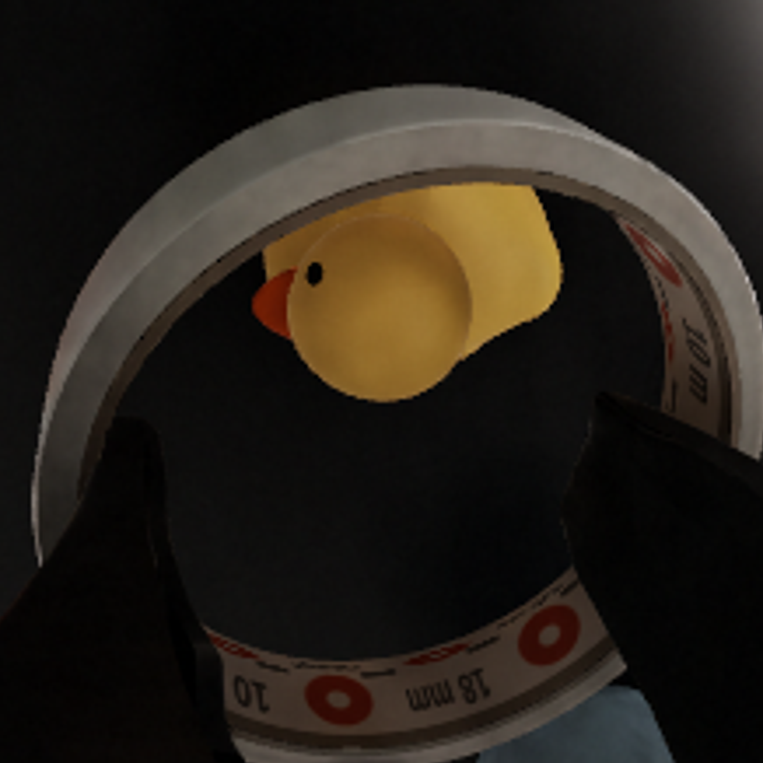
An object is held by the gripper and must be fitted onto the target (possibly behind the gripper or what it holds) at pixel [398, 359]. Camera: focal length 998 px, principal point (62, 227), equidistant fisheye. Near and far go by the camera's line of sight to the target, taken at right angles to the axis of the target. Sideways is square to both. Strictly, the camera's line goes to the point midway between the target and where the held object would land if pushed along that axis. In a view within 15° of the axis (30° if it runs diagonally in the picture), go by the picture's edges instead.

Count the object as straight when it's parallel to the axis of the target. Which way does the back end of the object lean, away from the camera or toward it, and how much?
Toward the camera, 6 degrees.
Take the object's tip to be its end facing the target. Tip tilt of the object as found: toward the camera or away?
As found, the tip is tilted 6° away from the camera.
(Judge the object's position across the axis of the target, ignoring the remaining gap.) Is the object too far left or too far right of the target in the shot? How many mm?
Left, 3 mm
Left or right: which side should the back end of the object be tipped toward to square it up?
Left
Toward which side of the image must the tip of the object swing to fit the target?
Right
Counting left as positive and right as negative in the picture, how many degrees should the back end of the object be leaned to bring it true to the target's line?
5°
